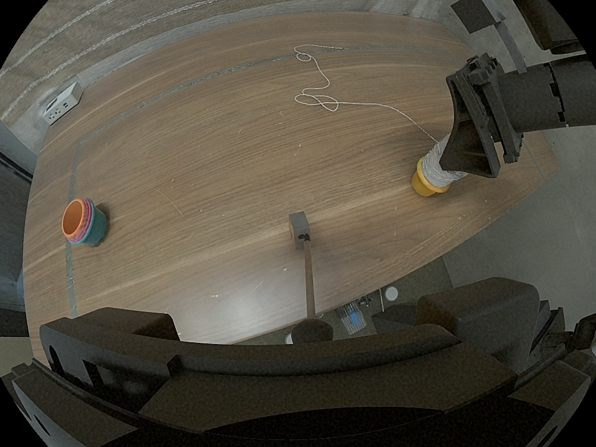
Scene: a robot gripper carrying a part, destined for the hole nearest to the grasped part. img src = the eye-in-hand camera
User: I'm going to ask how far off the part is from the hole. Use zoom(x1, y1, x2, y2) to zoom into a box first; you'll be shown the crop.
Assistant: zoom(260, 180, 360, 280)
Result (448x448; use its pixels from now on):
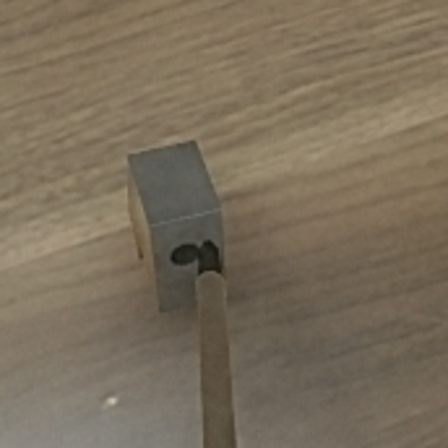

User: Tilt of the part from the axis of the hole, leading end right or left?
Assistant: right

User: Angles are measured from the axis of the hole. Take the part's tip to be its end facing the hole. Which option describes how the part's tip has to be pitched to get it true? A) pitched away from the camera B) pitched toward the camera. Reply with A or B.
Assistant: B

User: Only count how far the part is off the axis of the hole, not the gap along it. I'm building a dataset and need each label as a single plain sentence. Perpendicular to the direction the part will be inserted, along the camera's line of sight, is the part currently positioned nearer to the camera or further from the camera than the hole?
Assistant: It is positioned nearer to the camera.

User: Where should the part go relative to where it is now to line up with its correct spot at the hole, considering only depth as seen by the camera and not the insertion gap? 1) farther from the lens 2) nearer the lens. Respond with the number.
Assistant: 1

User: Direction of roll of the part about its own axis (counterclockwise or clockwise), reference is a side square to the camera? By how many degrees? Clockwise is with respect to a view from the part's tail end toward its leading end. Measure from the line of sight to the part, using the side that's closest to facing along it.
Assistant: Hard to tell from this view: probably between 21° clockwise and 15° counterclockwise. I'd look again from closer, or from another side.
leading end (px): (207, 242)
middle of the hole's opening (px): (185, 254)
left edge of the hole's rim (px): (171, 259)
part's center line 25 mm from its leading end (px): (211, 316)
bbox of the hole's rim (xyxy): [171, 244, 199, 264]
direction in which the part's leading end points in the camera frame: [0.00, -0.57, 0.82]
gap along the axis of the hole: 3 mm
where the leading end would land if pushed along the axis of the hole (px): (204, 234)
